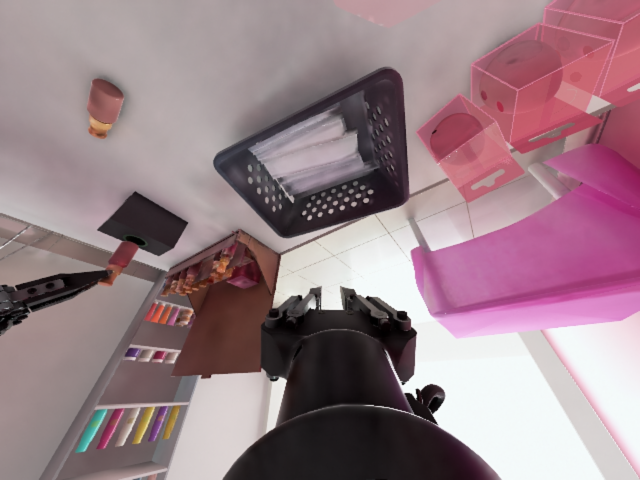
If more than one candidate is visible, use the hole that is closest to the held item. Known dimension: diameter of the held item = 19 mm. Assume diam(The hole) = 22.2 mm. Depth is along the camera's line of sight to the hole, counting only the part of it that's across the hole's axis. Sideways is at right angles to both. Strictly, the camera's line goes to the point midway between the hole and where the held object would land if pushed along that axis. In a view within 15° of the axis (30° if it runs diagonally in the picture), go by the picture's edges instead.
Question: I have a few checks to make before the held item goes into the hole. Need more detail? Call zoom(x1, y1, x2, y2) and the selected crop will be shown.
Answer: zoom(90, 220, 190, 320)
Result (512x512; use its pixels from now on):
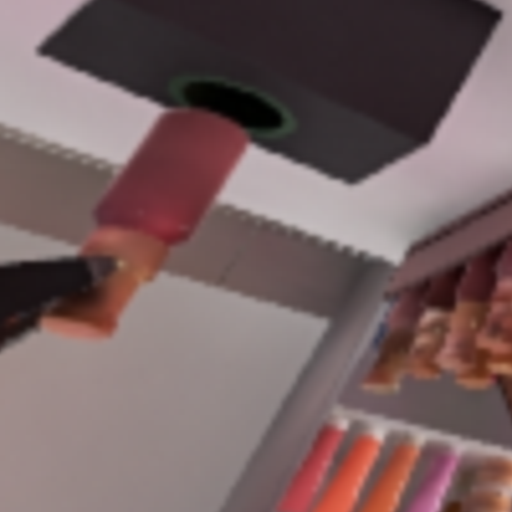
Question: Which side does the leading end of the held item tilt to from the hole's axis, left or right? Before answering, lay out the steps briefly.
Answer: Leading end at (208, 125)
50 mm back along its center line: (91, 298)
If it were straight, that would be at (78, 296)
The difference has a component of 13.3 px right
At about 5.83 px/mm, that's 13.3 / 5.83 = 2.3 mm
Its tail end leans asin(2.3 / 50) = 3° that way, so its leading end points left
Answer: Left
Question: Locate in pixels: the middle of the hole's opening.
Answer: (233, 106)
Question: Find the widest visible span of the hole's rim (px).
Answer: 108
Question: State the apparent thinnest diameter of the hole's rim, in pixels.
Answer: 37
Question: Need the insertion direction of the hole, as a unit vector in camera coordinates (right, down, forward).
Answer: [-0.01, -0.79, 0.61]
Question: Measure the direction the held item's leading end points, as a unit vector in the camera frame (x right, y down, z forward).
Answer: [-0.04, -0.81, 0.59]
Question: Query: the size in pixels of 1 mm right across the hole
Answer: 4.8
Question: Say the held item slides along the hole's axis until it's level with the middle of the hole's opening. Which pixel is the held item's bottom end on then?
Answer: (224, 103)
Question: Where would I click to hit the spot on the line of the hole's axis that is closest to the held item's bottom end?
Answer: (217, 128)
